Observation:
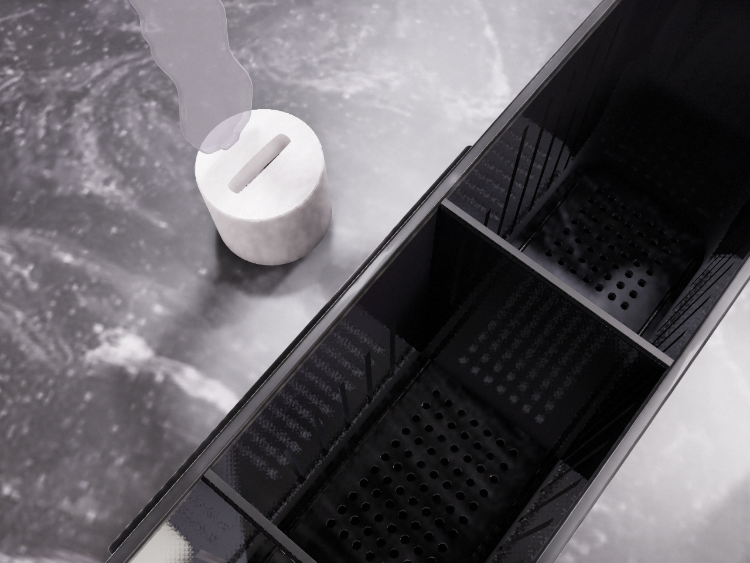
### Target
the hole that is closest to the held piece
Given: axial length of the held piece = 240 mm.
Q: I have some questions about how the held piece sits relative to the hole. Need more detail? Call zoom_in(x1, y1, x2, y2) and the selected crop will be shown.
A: zoom_in(90, 0, 360, 270)
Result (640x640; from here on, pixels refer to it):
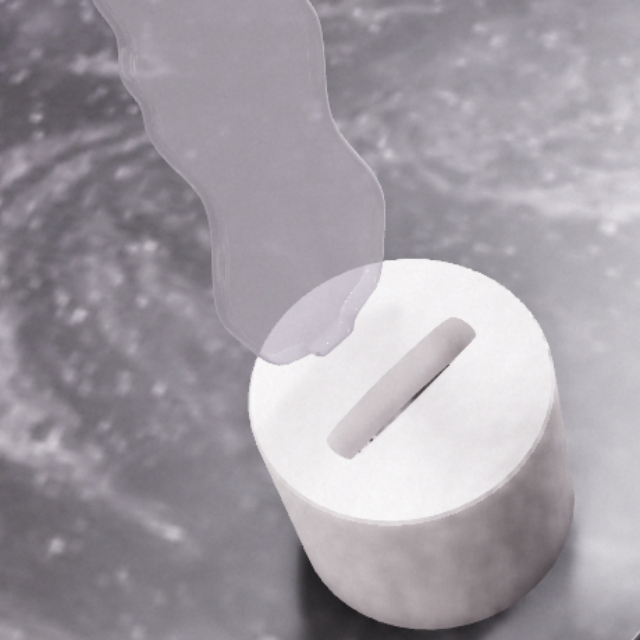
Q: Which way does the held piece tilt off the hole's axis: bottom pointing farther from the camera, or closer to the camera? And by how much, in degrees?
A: closer, 11 degrees
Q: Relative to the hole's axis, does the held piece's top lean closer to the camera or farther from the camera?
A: farther
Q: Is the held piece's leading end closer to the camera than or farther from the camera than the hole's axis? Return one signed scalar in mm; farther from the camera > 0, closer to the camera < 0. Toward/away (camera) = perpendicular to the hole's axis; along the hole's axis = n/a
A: 9
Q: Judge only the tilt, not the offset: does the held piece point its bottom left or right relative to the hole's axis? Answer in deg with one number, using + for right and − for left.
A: 1
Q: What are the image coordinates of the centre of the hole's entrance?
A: (400, 386)
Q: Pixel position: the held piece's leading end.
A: (334, 345)
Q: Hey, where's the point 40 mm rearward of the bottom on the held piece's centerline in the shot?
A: (246, 118)
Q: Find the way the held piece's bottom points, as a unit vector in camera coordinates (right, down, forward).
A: [0.12, 0.54, 0.83]
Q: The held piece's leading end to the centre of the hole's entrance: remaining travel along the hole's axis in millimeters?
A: 1 mm
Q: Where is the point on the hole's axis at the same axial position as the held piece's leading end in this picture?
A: (399, 381)
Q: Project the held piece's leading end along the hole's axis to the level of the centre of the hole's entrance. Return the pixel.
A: (335, 350)
